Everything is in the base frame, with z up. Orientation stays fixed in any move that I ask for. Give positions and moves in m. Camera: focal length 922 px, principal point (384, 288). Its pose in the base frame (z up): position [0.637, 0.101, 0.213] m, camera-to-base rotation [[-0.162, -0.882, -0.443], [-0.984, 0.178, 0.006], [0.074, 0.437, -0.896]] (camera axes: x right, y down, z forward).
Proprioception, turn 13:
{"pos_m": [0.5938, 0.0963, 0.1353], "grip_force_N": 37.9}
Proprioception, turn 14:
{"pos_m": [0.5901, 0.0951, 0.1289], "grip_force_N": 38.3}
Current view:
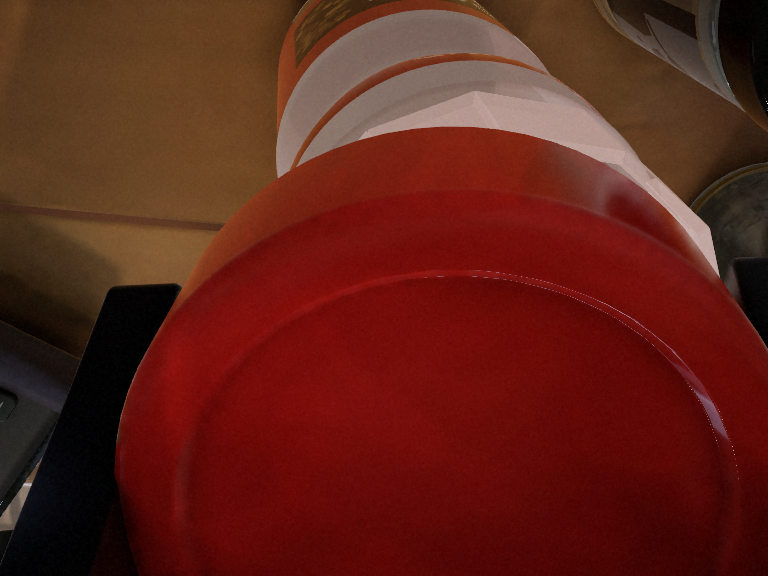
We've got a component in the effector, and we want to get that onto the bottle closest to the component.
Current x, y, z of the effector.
[0.5901, 0.0951, 0.1289]

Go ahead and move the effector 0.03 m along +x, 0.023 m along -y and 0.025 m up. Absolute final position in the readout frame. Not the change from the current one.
[0.6201, 0.0721, 0.1539]

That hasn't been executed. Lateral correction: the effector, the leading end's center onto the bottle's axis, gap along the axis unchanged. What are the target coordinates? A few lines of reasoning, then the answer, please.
Now at [0.5901, 0.0951, 0.1289]
Move by [-0.0012, -0.0074, 0.0000]
x: 0.5901 - 0.0012 = 0.5889
y: 0.0951 - 0.0074 = 0.0877
z: 0.1289 + 0.0000 = 0.1289
Answer: [0.5889, 0.0877, 0.1289]
